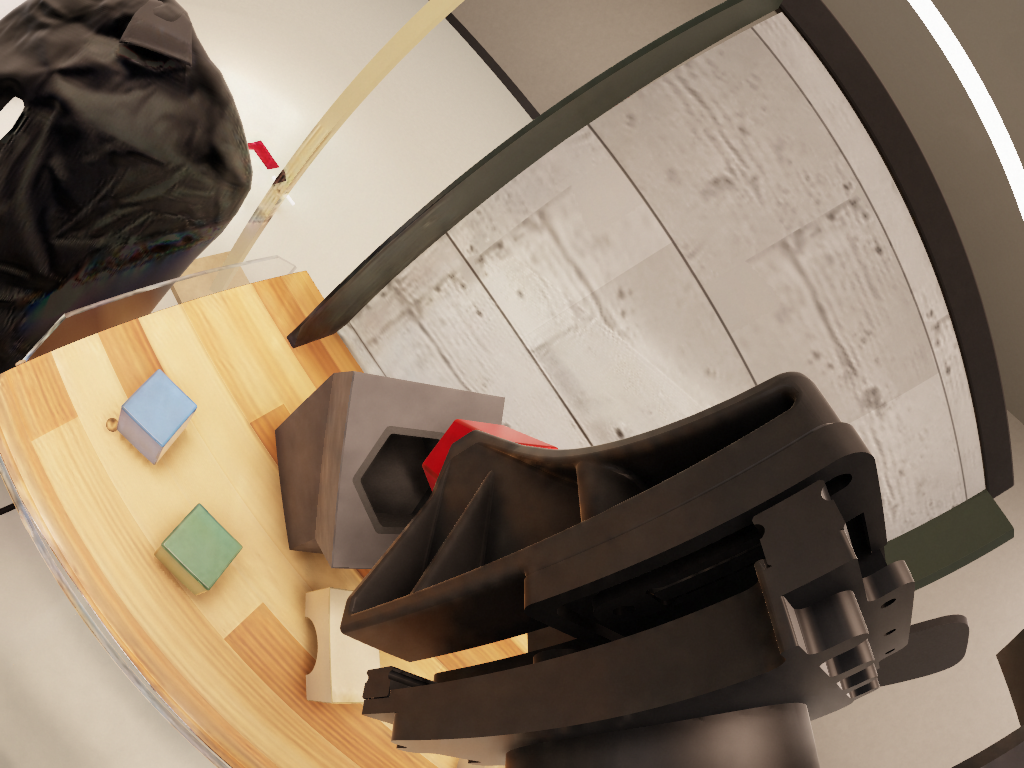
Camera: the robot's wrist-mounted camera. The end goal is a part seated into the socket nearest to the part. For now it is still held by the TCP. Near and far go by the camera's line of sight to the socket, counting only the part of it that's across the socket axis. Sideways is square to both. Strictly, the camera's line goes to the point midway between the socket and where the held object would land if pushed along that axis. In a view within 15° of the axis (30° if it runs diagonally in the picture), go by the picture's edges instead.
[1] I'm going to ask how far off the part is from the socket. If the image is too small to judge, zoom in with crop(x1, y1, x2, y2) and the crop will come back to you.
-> crop(310, 280, 580, 550)
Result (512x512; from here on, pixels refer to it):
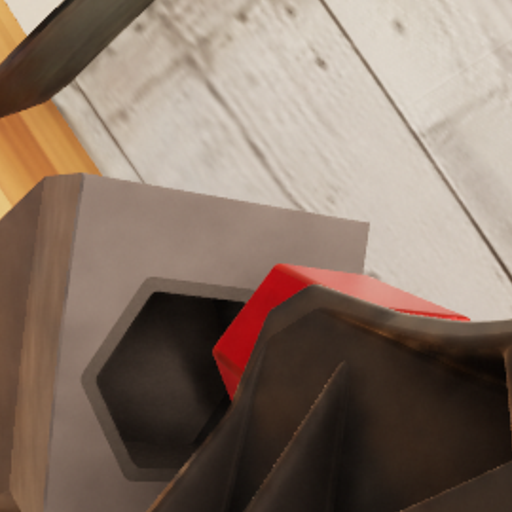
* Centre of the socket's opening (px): (191, 383)
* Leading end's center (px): (306, 355)
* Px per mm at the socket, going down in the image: 4.3
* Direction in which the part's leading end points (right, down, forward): [-0.47, -0.11, 0.87]
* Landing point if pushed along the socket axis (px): (256, 337)

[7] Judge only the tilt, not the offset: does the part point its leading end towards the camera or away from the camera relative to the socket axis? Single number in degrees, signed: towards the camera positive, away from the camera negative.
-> -1.6

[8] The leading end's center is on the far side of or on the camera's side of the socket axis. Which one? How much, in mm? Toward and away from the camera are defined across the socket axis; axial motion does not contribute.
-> 11 mm to the far side

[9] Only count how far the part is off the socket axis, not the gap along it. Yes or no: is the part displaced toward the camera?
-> No

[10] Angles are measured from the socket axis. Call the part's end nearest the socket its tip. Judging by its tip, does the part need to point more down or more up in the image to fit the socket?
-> down

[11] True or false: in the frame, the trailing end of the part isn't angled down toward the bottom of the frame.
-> False
